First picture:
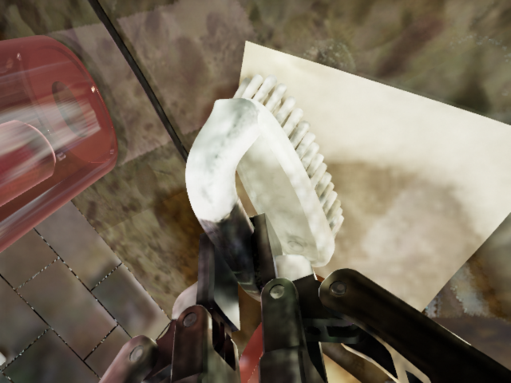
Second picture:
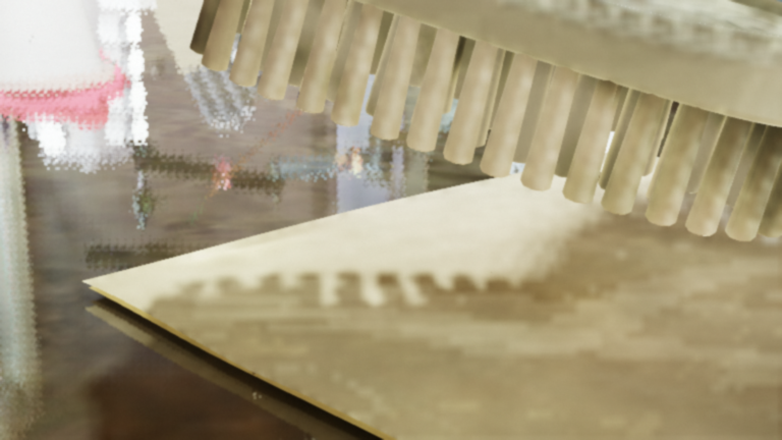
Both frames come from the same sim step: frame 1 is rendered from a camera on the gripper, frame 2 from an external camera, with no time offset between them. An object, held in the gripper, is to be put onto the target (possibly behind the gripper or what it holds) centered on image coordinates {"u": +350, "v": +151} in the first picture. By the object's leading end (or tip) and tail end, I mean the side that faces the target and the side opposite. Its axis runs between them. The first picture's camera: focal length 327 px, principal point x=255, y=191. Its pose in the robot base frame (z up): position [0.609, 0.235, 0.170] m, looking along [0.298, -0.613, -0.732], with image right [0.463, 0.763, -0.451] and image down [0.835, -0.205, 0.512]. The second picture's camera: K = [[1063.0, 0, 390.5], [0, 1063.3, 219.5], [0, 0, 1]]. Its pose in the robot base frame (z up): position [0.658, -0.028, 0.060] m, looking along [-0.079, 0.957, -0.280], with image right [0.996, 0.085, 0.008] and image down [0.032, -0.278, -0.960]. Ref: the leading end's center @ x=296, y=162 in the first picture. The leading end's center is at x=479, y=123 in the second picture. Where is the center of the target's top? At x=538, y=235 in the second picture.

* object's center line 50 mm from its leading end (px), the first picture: x=247, y=234
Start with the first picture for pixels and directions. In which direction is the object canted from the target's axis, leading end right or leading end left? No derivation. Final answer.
right
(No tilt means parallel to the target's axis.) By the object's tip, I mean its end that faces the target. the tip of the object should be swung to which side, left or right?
left
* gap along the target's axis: 25 mm
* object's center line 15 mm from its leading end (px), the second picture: x=500, y=40
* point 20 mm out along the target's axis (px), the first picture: x=341, y=168
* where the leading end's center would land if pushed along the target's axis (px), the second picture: x=475, y=265
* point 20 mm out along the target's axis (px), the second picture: x=543, y=132
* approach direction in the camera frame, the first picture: [0.45, -0.51, 0.73]
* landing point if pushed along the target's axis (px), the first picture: x=311, y=143
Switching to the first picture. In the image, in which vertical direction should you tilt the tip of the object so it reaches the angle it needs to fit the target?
Down
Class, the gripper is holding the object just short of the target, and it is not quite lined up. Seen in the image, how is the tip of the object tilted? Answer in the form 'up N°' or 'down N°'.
up 17°
